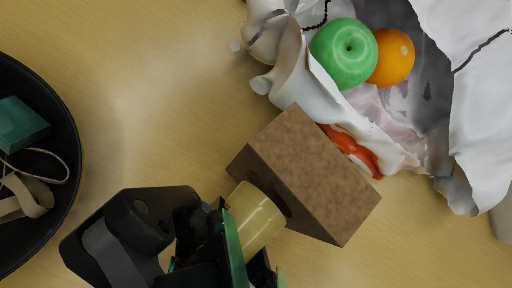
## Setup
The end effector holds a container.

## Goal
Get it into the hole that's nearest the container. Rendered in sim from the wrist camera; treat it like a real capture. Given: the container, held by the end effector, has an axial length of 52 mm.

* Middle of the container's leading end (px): [263, 202]
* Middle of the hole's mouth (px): [267, 193]
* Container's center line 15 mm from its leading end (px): [249, 217]
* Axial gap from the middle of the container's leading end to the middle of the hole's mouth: 8.0 mm
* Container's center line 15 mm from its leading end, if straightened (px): [248, 217]
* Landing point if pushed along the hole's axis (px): [270, 195]
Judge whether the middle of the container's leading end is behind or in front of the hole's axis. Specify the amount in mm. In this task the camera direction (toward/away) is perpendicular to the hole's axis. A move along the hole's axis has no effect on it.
Hard to tell from this view: somewhere between 12.0 mm in front and 4.0 mm behind. A closer look or another angle would help.
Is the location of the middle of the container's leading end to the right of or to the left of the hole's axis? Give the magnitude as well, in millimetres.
2.6 mm right
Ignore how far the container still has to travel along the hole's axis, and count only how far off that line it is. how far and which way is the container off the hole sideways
2.6 mm right
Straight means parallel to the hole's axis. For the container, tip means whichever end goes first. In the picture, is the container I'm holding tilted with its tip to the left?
Yes
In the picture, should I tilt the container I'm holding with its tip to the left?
No
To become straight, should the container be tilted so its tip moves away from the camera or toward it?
It should be tilted so its tip moves toward the camera.
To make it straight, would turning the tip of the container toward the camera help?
Yes
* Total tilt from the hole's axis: 3°
